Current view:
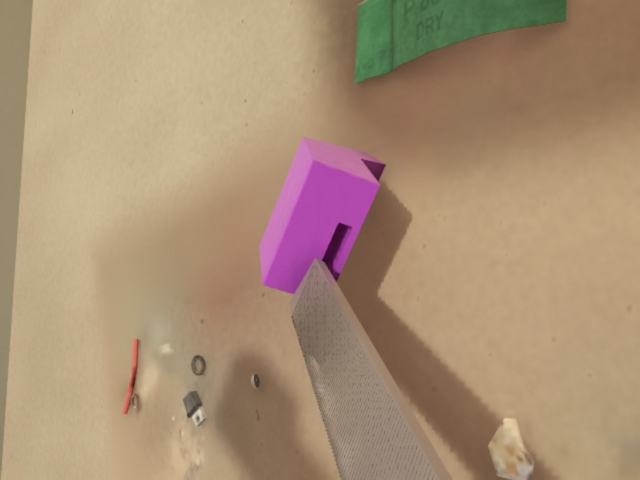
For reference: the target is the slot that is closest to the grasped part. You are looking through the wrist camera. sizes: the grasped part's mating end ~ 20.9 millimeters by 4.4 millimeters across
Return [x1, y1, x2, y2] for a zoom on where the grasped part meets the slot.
[190, 190, 410, 410]
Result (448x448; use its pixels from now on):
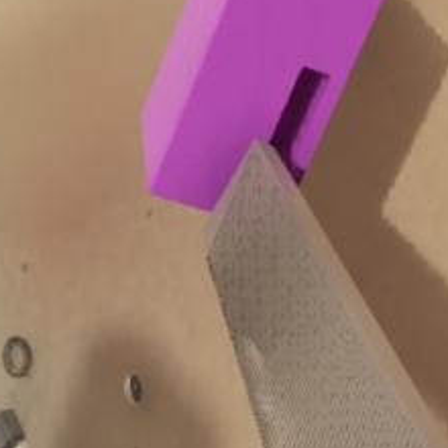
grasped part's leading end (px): (236, 187)
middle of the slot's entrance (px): (293, 125)
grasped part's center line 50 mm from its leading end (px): (291, 314)
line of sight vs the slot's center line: 25°
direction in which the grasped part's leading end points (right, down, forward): [-0.18, -0.30, 0.94]
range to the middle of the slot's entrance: 21.7 cm
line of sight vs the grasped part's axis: 23°
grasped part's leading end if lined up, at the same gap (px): (295, 131)
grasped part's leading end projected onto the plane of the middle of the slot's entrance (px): (235, 180)
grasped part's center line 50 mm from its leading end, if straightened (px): (273, 340)

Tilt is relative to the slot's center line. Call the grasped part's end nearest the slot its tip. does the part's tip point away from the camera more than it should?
yes

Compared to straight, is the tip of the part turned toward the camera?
No

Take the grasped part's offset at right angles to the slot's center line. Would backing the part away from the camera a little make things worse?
Yes

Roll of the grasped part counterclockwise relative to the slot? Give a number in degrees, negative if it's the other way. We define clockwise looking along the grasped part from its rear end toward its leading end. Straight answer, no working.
-10

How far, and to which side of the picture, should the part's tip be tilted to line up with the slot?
4° to the right

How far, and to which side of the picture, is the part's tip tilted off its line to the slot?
4° to the left
